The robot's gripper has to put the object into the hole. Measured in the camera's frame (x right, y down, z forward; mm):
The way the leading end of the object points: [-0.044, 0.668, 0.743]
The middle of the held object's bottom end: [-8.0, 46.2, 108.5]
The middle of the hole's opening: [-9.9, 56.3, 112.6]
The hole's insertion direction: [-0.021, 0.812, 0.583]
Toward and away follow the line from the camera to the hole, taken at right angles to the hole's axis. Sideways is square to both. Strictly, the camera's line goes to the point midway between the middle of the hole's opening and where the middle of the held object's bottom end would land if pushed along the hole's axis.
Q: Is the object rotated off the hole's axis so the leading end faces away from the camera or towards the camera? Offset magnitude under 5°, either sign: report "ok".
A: Away

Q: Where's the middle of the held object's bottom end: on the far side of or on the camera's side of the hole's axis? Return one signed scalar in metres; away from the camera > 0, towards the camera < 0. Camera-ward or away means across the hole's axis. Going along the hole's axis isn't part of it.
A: 0.0024

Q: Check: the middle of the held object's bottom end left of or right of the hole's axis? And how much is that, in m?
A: 0.0020 m right
